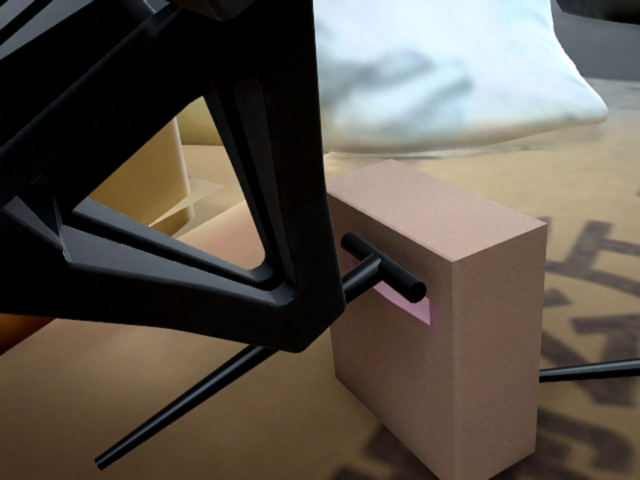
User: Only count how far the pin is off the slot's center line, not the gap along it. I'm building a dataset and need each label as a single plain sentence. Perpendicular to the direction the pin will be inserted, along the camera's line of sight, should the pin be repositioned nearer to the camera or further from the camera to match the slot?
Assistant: It should be repositioned further from the camera.
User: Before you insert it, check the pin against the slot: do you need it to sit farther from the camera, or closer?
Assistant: Farther
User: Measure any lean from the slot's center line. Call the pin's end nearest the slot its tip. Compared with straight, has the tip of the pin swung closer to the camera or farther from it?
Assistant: closer
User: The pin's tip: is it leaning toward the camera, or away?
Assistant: toward
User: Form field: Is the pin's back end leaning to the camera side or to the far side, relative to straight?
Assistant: The back end leans 14° to the far side.
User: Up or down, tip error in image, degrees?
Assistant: Up 14°
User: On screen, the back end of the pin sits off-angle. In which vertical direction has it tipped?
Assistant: Down
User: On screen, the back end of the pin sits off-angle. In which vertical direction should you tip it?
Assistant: Up
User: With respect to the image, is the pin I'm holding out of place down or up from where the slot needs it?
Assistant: up
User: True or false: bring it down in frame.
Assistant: True
